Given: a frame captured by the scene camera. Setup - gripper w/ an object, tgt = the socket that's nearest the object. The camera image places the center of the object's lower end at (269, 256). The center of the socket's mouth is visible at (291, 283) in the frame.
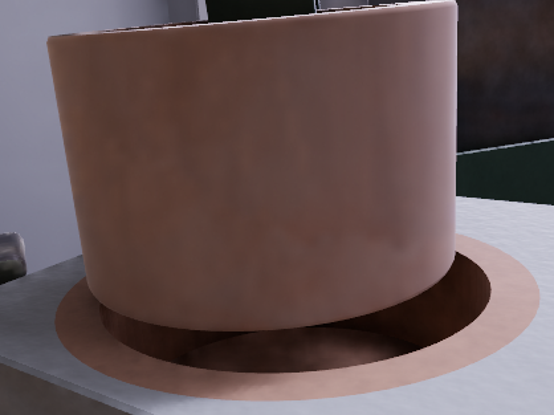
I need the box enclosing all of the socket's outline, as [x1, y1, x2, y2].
[99, 227, 490, 373]
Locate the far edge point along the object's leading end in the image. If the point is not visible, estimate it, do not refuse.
(267, 210)
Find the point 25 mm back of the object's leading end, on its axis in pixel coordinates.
(259, 143)
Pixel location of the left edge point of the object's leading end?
(92, 270)
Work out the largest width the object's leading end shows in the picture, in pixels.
368
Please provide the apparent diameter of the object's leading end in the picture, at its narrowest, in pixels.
121
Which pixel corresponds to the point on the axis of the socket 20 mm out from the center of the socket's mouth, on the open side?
(285, 192)
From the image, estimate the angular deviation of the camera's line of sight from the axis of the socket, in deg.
69
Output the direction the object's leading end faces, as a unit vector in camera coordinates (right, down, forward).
[0.09, 0.94, 0.33]
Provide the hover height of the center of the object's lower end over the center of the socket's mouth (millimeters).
4.2
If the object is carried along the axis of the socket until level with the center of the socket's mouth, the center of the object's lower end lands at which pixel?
(270, 274)
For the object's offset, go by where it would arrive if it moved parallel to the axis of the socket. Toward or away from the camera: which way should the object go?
Toward the camera
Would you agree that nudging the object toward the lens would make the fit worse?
No
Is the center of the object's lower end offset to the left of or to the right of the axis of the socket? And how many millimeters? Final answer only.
4.4 mm left
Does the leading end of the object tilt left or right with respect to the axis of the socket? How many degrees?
0°
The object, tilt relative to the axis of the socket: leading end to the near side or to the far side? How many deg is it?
0°
